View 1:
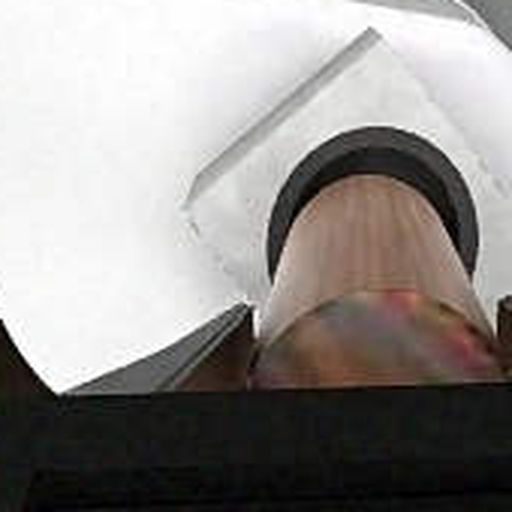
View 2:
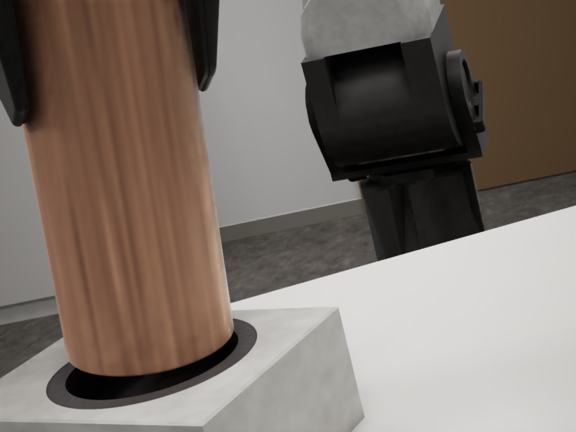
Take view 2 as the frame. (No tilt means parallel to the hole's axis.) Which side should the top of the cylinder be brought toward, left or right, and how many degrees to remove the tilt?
Left, 5°

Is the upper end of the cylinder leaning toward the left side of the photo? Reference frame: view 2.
No

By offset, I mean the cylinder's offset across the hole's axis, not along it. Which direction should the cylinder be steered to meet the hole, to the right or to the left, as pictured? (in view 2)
It should be steered to the left.

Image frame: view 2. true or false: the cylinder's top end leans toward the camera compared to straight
true

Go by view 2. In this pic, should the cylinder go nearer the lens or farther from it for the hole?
Nearer
